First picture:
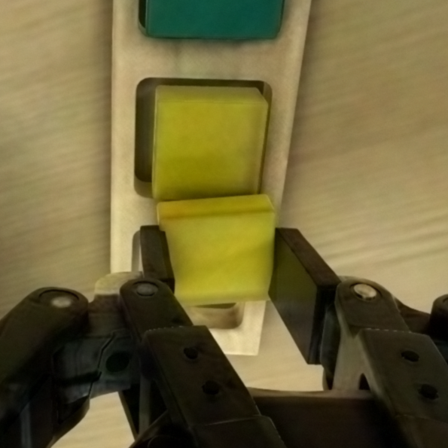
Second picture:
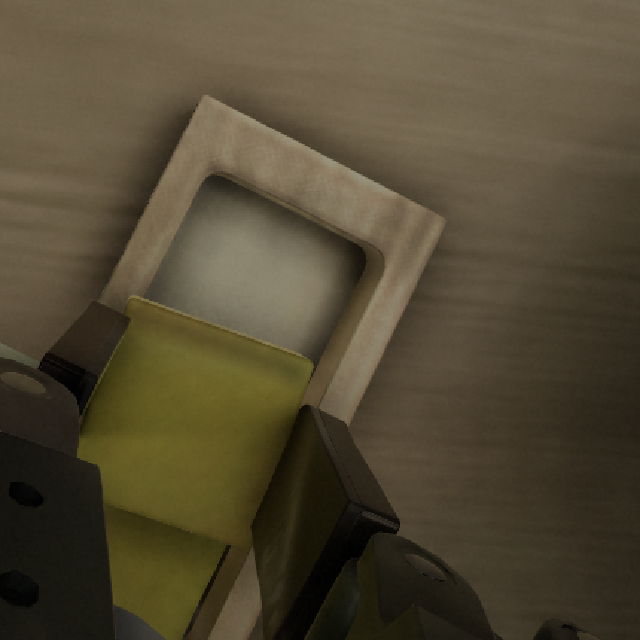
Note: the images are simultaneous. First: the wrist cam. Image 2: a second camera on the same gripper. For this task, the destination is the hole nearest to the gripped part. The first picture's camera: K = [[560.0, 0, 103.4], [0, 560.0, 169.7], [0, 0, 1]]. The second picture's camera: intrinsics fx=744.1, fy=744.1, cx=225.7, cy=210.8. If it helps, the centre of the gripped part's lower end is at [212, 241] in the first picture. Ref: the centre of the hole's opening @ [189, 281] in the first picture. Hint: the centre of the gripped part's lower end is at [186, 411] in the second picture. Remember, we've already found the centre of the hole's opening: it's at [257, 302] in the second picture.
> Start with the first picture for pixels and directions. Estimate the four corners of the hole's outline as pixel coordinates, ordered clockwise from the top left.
[132, 228], [254, 233], [241, 330], [129, 324]
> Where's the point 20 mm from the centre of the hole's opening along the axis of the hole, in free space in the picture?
[193, 318]
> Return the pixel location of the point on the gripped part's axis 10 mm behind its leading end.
[217, 260]
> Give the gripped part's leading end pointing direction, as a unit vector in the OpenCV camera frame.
[0.02, -0.46, 0.89]
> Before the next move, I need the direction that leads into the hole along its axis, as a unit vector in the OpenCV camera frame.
[0.07, -0.40, 0.91]
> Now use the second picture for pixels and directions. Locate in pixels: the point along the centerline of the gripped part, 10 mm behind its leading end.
[189, 423]
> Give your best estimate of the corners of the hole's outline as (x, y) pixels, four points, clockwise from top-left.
[210, 163], [392, 255], [303, 439], [116, 352]
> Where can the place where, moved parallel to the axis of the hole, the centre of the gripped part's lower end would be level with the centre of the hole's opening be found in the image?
[182, 396]
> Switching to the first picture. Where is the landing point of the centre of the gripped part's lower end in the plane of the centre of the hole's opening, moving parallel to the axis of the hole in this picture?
[209, 225]
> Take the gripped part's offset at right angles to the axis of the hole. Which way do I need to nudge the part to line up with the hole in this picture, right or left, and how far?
Left, 9 mm
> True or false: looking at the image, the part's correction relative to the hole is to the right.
False
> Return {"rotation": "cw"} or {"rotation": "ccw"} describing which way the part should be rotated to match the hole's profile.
{"rotation": "cw"}
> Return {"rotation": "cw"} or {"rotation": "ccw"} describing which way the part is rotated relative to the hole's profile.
{"rotation": "ccw"}
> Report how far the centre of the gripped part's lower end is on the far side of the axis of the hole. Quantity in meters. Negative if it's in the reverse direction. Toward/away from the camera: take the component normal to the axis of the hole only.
-0.020
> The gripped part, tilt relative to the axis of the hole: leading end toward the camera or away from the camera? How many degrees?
4° toward
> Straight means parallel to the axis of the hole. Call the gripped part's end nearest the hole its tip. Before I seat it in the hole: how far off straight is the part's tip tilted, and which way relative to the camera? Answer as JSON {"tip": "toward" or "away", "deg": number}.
{"tip": "toward", "deg": 4}
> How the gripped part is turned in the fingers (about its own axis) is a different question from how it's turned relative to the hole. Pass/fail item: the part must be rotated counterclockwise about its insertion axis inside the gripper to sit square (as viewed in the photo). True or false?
False
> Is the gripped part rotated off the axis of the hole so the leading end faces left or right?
left
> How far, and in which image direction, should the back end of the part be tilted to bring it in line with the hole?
2° to the left
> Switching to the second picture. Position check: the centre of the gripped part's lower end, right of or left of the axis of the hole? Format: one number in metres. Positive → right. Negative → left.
-0.014
